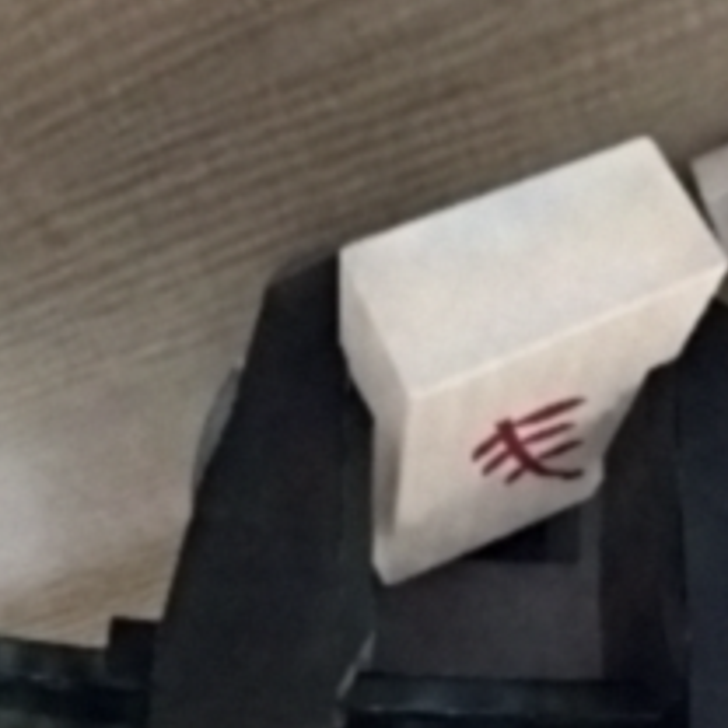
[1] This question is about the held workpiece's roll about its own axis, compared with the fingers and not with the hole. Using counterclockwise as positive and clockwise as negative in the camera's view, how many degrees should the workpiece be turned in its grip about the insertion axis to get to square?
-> -27°
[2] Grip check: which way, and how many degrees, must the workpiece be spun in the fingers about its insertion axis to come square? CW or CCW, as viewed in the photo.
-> CW 27°
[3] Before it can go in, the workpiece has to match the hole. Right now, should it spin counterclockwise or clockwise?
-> clockwise
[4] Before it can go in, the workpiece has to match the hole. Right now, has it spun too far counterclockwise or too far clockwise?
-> counterclockwise
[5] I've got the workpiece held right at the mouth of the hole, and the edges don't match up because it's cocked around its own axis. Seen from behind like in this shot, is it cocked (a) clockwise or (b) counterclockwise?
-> b
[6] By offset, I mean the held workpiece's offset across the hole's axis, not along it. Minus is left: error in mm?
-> 2.0 mm
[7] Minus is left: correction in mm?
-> -2.0 mm
